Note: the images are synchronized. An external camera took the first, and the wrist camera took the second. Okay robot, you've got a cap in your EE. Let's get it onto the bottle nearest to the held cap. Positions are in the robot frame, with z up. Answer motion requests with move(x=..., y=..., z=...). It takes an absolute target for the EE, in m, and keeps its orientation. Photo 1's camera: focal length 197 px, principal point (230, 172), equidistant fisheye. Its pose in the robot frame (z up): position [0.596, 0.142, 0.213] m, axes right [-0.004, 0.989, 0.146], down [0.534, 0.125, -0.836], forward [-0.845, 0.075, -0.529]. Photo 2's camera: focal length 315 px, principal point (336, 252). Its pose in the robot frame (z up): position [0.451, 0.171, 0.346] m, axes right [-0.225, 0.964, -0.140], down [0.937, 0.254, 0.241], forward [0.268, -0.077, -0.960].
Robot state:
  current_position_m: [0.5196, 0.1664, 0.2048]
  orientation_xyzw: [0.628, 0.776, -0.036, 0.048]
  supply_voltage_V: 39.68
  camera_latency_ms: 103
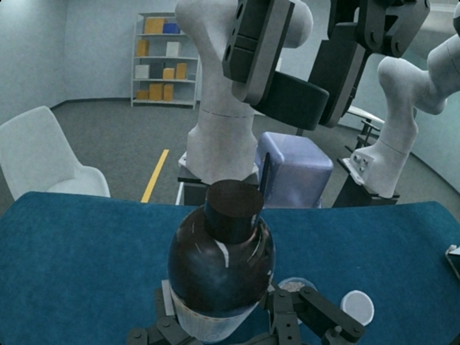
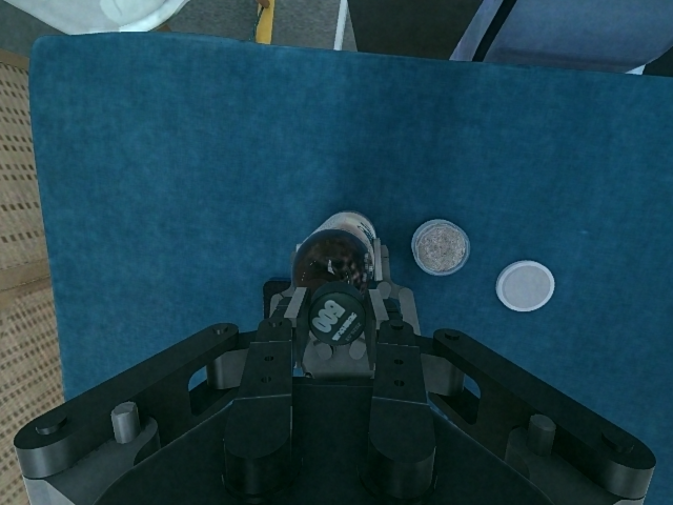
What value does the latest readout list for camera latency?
103 ms
